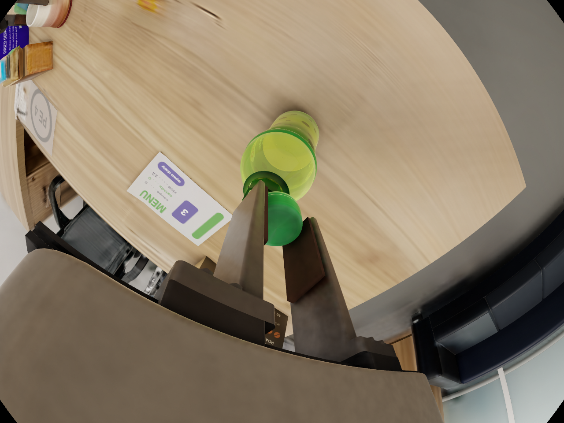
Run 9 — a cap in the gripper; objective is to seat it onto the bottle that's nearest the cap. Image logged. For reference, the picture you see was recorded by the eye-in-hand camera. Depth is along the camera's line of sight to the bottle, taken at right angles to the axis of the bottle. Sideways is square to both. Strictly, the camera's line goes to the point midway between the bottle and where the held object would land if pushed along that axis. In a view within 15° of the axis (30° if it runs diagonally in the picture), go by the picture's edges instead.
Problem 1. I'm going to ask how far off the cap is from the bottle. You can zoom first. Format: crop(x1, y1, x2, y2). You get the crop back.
crop(230, 150, 350, 270)
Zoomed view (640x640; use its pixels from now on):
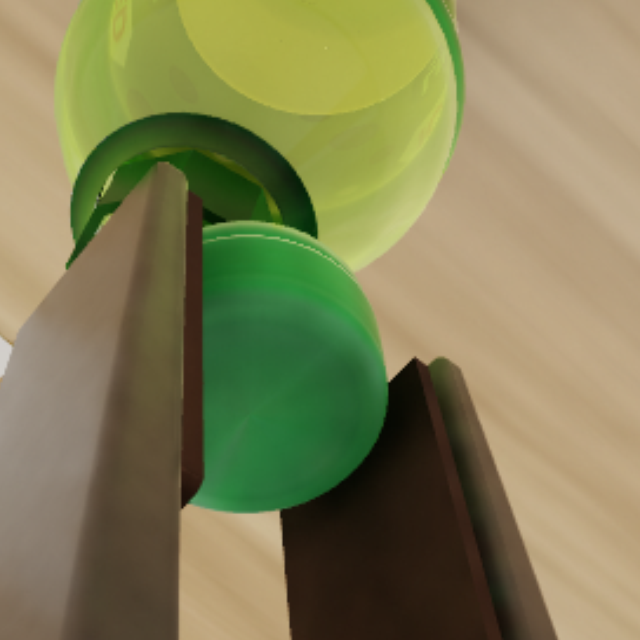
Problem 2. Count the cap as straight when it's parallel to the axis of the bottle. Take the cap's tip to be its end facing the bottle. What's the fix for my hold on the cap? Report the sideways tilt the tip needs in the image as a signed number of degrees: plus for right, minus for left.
12°
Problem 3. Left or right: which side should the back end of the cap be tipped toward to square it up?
Left
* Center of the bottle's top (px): (165, 283)
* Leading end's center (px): (243, 335)
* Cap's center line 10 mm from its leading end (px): (247, 384)
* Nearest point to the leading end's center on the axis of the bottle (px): (152, 309)
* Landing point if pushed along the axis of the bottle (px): (253, 308)
